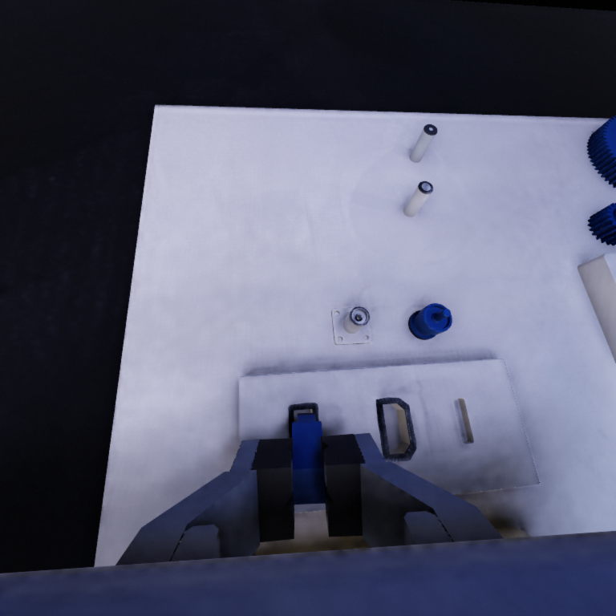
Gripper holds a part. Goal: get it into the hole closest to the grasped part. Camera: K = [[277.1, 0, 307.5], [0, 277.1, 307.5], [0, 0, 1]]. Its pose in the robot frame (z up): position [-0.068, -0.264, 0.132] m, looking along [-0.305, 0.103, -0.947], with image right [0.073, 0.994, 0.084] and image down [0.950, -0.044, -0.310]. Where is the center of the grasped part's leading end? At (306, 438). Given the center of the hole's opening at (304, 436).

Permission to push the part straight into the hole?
Not yet. Swing the part's back end 3° right and 19° toward the top of the picture, pivoting on its leading end. Then guide it straight in.
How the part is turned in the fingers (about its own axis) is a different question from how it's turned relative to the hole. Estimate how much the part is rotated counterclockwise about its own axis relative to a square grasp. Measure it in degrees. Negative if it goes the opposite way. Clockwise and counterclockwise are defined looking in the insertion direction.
-1
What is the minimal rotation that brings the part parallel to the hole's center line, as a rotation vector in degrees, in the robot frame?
[-5, -19, 0]
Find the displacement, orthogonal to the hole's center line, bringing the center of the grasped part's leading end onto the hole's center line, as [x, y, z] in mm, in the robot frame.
[0.2, -0.3, 0.0]
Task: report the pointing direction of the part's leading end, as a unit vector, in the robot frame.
[-0.33, 0.08, -0.94]
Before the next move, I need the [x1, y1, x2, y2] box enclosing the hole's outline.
[293, 408, 316, 465]
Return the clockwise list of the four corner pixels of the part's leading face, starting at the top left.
(297, 413), (315, 412), (316, 462), (298, 463)
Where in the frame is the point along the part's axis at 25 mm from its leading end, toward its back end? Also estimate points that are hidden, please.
(308, 482)
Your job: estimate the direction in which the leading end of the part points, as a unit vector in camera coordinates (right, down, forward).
[-0.02, -0.02, 1.00]
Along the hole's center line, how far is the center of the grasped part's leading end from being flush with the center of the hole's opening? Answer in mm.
Unclear from nearly end-on: roughly 0 to 11 mm. A look from the side would settle it.
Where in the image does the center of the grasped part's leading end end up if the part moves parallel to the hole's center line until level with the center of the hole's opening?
(305, 435)
